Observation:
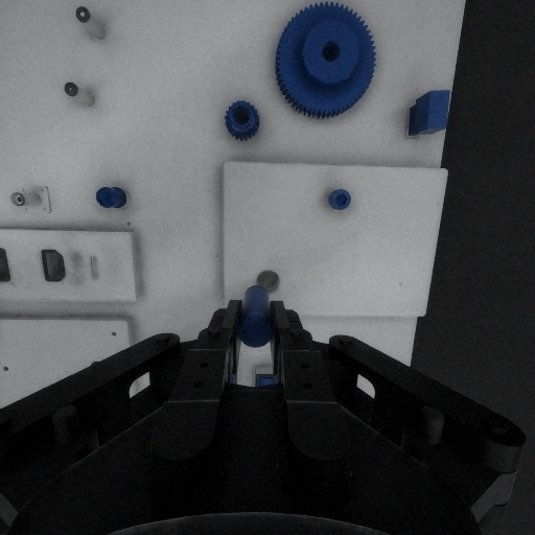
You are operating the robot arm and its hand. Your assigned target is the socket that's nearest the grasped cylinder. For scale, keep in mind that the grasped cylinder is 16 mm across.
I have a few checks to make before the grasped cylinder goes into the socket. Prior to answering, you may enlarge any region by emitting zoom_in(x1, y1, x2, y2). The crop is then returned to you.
zoom_in(200, 220, 310, 330)
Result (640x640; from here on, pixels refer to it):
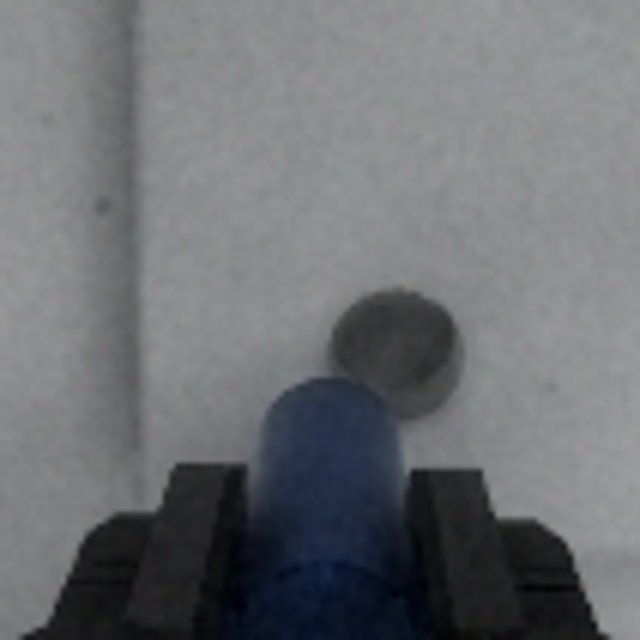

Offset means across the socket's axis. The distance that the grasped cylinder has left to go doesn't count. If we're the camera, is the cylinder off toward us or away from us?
away from us

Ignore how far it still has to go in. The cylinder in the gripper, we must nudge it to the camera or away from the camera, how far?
To the camera, 3.2 mm.

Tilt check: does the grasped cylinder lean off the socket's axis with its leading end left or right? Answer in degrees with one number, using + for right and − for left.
0.6

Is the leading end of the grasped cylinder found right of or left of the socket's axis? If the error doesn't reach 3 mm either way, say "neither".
Left

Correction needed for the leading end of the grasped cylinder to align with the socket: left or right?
Right
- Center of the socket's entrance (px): (396, 357)
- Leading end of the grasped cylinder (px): (329, 445)
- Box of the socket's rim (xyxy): [328, 290, 463, 422]
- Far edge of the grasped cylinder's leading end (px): (334, 513)
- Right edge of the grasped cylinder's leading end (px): (401, 440)
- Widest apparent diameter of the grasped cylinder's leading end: 144 px
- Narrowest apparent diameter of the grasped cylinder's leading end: 137 px
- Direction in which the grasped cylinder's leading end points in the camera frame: [-0.03, -0.24, 0.97]
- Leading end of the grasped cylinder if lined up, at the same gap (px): (404, 411)
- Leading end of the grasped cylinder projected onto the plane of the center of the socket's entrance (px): (329, 387)
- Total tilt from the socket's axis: 1.1°
